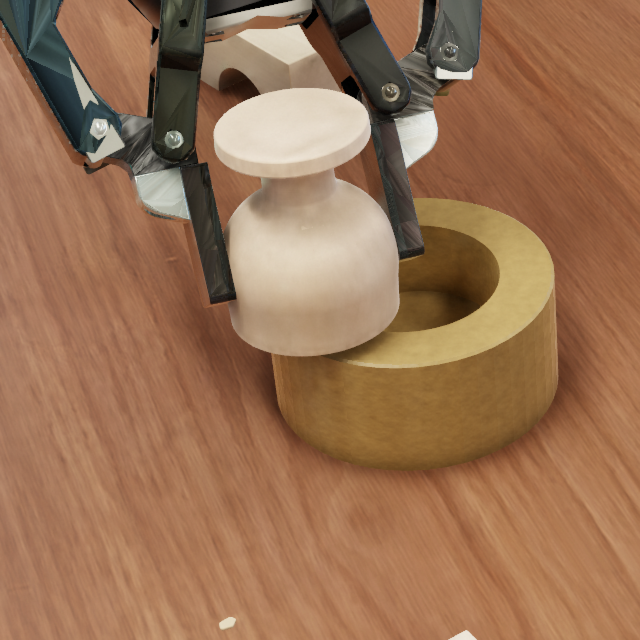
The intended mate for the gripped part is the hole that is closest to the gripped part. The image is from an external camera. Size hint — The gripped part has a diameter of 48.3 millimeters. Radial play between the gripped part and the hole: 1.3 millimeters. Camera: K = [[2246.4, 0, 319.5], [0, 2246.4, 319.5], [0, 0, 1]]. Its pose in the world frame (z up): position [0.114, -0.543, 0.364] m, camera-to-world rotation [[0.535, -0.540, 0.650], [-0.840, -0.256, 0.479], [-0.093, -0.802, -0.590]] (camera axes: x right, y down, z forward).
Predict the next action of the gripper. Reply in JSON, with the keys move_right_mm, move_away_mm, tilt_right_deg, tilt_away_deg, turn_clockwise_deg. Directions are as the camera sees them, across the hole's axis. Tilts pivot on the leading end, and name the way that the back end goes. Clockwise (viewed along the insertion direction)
{"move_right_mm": 26.3, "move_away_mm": 14.3, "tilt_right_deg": 1, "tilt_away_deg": -3, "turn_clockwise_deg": 0}

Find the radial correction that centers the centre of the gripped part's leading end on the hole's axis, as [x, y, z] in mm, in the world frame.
[26.8, -13.3, 0.0]

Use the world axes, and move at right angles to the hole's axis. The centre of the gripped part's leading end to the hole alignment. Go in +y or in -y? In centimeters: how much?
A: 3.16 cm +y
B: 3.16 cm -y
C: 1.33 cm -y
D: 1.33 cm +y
C

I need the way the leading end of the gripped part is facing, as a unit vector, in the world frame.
[-0.04, -0.04, -1.00]

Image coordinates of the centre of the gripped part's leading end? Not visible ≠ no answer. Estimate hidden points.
[315, 309]

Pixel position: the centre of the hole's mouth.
[408, 277]

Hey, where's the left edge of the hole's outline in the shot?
[316, 286]

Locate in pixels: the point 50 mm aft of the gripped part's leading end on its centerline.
[294, 149]

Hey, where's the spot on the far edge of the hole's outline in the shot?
[401, 226]

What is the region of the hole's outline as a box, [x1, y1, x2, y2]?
[317, 225, 499, 332]

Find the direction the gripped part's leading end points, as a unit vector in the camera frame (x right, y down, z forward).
[0.11, 0.83, 0.54]

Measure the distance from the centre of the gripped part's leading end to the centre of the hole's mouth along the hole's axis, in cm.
0.25 cm

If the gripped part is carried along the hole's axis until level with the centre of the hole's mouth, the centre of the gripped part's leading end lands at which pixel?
[316, 316]

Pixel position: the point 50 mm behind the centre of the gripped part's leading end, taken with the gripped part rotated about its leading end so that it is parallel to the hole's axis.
[297, 154]
